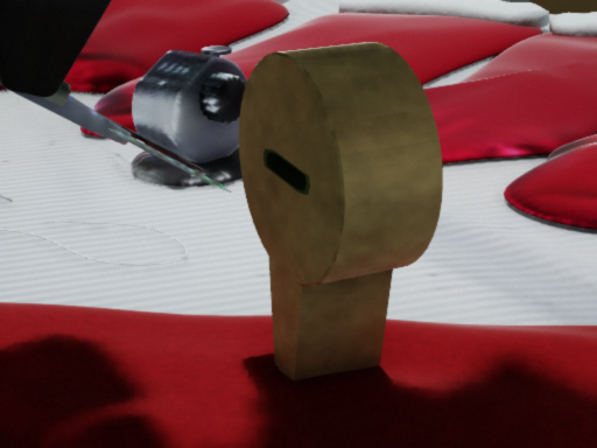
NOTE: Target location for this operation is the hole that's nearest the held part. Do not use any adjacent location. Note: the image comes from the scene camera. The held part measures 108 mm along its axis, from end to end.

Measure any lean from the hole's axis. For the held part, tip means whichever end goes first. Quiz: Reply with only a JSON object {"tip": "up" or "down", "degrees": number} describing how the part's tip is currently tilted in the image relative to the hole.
{"tip": "down", "degrees": 30}

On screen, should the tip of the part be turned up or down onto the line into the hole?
up

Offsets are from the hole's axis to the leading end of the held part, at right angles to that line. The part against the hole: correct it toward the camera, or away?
away

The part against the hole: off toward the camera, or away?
toward the camera

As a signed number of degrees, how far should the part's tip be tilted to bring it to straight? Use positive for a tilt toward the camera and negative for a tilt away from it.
+16°

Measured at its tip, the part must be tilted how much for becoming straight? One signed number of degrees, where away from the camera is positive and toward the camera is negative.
-16°

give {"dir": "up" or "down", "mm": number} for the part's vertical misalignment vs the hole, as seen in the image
{"dir": "down", "mm": 1}
